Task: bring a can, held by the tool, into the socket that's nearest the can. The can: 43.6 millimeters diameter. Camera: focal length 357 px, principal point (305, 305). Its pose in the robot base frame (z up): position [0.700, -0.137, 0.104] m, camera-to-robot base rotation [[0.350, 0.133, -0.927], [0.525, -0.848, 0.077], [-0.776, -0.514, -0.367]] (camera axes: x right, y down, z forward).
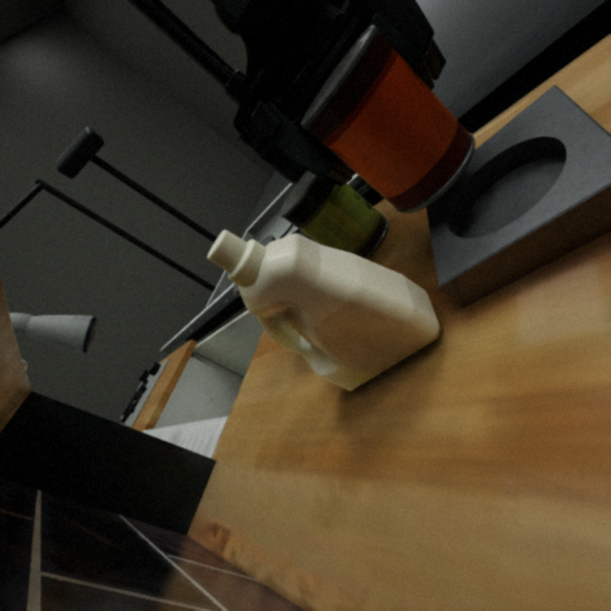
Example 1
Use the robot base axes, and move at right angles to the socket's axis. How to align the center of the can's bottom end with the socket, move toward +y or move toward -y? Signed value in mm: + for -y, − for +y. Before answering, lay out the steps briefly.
Move to the right ≈ 14.5 mm, along [0.59, 0.80, 0.00]
Move further from the camera ≈ -26.8 mm, along [-0.80, 0.59, 0.00]
y: 14.5 × 0.8 + -26.8 × 0.59 = -4.2 mm
Final answer: 4.2
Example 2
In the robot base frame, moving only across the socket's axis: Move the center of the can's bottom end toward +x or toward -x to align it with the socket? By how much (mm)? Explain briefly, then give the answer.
Move to the right ≈ 14.5 mm, along [0.59, 0.80, 0.00]
Move further from the camera ≈ -26.8 mm, along [-0.80, 0.59, 0.00]
x: 14.5 × 0.59 + -26.8 × -0.8 = 30.0 mm
Final answer: +x, 30.0 mm
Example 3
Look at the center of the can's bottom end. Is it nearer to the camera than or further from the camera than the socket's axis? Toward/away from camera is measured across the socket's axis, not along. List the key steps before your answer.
Leading end at (432, 175), socket at (499, 188)
Gap along the axis ≈ 12.2 mm
Pushed straight in, it lands at (449, 191)
Its miss has a component of 30.2 px further from the camera
Scale that way ≈ 1.13 px/mm
Offset = 30.2 / 1.13 = 26.7 mm
Final answer: Further
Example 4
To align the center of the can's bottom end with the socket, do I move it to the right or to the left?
Right
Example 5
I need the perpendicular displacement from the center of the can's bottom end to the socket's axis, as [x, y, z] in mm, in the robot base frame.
[30.2, -4.3, 0.0]
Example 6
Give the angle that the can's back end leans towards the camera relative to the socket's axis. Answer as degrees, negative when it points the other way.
0
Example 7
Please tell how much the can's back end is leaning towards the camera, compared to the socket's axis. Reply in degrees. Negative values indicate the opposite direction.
0
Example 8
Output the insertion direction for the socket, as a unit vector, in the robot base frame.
[0.00, 0.00, -1.00]
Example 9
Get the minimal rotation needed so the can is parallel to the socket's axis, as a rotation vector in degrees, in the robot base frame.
[0, 0, 0]
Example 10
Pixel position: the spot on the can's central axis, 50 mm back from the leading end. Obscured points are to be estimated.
(353, 97)
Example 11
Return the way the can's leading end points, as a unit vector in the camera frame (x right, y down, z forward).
[0.78, 0.51, 0.37]
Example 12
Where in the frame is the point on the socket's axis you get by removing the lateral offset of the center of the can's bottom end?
(480, 168)
